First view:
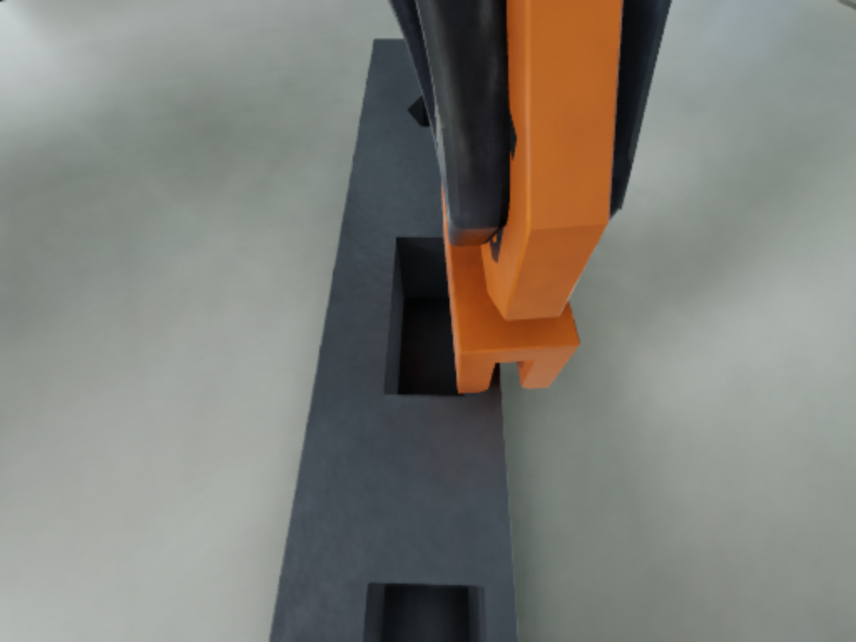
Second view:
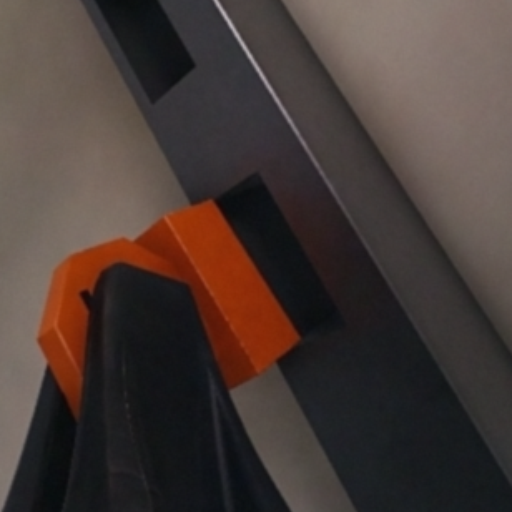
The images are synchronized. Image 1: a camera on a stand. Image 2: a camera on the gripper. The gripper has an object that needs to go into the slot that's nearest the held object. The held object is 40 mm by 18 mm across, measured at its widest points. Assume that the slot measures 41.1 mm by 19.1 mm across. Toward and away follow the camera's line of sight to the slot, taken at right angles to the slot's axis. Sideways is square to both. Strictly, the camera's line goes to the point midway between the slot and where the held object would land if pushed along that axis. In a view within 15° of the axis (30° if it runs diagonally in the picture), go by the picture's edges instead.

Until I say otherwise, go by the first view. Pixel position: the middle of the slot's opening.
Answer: (432, 307)

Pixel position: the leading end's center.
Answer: (490, 303)

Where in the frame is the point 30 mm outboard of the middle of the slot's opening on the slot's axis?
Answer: (433, 212)

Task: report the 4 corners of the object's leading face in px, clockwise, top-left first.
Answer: (443, 237), (516, 231), (549, 387), (458, 394)

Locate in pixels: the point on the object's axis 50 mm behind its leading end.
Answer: (531, 60)

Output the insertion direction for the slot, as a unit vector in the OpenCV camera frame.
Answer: [0.00, 0.46, 0.89]

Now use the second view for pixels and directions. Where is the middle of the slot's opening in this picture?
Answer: (271, 260)

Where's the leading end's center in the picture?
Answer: (231, 282)

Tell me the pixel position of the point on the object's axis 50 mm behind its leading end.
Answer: (99, 355)

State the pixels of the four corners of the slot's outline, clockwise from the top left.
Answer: (206, 204), (257, 170), (347, 326), (286, 350)

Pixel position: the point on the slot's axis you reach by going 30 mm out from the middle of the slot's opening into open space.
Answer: (199, 300)

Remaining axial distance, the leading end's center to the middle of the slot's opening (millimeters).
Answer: 2.2 mm

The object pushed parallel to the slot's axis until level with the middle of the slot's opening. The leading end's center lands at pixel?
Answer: (236, 279)

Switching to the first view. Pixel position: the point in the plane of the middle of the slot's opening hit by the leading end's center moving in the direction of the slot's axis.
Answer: (489, 308)

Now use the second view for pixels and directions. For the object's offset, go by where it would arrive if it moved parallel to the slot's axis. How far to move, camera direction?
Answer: 13.0 mm toward the camera.

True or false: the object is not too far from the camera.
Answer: False

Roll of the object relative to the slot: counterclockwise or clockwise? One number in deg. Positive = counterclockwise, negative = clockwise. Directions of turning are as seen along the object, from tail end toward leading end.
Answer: 4

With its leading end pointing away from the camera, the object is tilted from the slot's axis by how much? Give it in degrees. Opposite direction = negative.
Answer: 4

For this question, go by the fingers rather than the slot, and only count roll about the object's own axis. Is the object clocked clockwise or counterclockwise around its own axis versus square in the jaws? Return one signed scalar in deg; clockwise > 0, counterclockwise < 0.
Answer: -3
